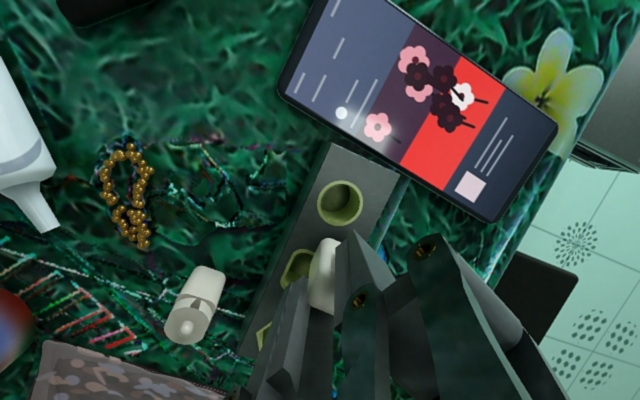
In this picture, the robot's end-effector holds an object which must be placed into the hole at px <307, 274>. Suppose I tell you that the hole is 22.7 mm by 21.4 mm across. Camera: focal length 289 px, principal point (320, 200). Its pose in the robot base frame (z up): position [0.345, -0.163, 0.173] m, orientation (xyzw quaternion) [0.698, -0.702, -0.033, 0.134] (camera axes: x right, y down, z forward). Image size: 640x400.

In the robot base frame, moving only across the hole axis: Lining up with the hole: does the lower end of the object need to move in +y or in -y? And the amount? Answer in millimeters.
+y, 13.4 mm
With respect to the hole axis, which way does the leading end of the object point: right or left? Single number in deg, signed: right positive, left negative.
9
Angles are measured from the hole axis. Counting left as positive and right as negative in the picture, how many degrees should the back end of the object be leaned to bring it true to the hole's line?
-9°
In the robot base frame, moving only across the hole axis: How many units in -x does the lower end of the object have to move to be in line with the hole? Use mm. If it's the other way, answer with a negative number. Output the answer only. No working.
9.6
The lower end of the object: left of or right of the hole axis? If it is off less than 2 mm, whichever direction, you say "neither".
right
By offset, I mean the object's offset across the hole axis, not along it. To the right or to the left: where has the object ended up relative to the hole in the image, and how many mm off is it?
To the right, 15.5 mm
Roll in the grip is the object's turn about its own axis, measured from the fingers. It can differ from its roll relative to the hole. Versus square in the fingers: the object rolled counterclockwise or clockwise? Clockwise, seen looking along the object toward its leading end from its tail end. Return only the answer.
counterclockwise
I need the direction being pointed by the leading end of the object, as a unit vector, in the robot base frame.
[0.01, -0.15, -0.99]
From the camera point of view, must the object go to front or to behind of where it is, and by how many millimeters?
To behind, 5.5 mm
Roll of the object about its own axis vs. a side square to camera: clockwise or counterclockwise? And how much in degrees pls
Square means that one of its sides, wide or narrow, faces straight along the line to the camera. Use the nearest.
clockwise, 28°
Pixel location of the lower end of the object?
(332, 259)
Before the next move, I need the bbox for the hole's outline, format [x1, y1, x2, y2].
[284, 252, 329, 294]
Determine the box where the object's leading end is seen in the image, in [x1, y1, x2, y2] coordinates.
[310, 238, 354, 279]
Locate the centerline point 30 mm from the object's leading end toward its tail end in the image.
(334, 289)
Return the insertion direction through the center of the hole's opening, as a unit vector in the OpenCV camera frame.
[-0.14, -0.23, 0.96]
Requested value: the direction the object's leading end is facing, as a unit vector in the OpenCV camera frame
[0.01, -0.25, 0.97]
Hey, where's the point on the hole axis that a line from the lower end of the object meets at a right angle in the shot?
(307, 276)
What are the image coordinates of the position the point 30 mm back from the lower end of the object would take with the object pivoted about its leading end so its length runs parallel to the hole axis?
(344, 288)
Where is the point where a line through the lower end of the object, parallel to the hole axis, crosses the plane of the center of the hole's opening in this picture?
(331, 256)
